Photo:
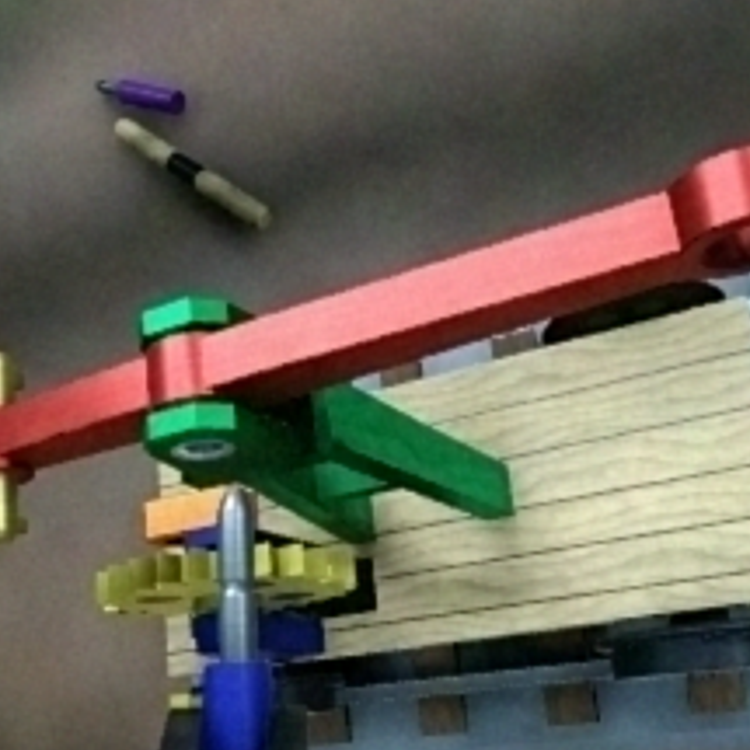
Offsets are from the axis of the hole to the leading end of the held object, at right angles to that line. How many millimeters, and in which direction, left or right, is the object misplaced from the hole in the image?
5 mm, right

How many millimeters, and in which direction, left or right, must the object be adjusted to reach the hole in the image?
5 mm, left

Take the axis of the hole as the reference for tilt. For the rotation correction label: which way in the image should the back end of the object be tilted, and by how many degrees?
Right, 3°

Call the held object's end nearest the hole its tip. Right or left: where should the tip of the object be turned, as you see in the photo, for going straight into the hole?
left

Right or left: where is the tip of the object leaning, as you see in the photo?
right
